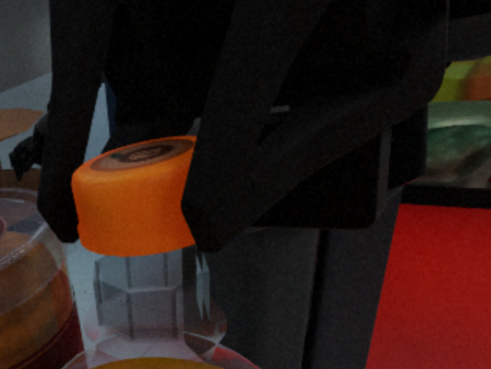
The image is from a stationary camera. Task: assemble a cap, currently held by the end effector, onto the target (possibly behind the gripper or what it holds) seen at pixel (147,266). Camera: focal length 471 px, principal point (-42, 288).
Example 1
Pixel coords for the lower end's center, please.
(150, 225)
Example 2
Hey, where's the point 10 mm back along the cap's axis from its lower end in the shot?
(144, 183)
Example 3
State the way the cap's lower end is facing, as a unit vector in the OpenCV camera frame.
[0.29, 0.87, 0.39]
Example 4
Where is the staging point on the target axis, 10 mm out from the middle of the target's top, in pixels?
(145, 227)
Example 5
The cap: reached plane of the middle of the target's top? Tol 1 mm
No
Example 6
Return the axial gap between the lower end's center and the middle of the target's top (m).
0.0093
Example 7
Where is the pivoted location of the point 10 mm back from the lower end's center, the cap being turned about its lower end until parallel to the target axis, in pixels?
(147, 183)
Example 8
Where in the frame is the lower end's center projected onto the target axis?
(145, 230)
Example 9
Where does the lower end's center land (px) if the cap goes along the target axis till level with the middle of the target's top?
(152, 261)
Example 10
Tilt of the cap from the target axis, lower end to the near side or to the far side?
Near side
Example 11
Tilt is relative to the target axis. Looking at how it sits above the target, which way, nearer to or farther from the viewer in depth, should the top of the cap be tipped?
Toward the viewer
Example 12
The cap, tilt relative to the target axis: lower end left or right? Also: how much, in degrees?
4° right
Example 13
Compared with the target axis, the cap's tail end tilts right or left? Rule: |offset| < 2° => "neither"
Left
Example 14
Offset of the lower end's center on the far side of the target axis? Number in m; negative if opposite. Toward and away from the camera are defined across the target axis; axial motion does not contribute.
0.0023
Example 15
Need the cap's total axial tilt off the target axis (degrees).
5
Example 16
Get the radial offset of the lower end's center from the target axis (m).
0.0025
